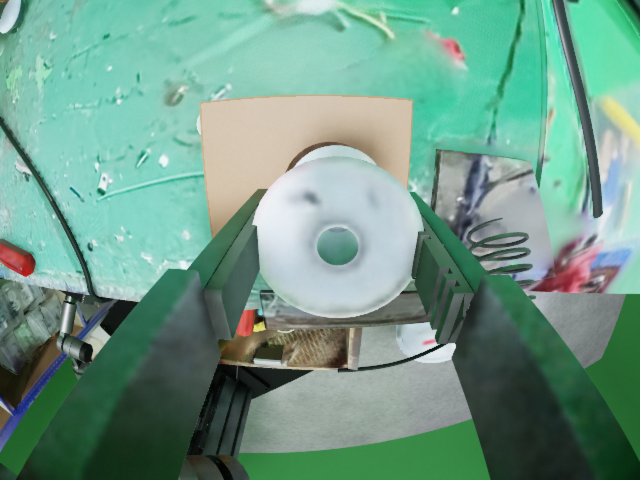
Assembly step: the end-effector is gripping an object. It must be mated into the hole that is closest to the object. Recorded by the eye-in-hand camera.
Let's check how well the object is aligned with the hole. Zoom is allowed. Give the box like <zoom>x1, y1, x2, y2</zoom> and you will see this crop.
<zoom>220, 60, 450, 290</zoom>
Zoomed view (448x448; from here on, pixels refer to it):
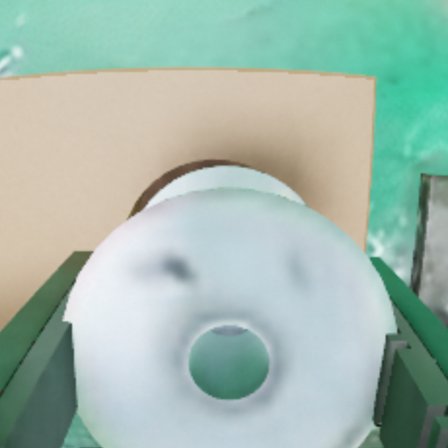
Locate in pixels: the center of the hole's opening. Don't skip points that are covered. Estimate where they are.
(214, 252)
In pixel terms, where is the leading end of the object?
(226, 265)
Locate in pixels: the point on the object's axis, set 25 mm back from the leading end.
(229, 294)
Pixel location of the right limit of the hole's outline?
(307, 254)
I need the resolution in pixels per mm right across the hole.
4.3
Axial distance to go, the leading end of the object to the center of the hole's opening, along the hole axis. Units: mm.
Can't tell exactly when looking along the axis: about 8 to 23 mm. A look from the side would help.
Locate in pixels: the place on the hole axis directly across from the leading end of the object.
(215, 266)
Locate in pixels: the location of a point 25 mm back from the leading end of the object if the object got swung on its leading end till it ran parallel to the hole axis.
(231, 303)
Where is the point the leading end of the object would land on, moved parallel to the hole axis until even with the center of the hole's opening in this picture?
(225, 251)
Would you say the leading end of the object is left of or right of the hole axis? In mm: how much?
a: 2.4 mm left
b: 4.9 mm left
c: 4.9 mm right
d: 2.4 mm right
d
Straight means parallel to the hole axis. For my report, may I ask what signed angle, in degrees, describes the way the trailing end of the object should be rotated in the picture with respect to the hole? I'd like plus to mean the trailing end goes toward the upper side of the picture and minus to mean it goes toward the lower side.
-4°
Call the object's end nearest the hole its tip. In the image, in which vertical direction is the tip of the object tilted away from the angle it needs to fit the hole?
Down
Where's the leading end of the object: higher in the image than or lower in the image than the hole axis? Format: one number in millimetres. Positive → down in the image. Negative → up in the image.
-0.2
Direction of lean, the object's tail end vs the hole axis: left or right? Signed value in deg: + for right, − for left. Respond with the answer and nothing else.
-1
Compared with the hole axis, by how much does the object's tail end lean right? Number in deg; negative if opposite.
-1
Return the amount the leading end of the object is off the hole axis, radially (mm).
2.4
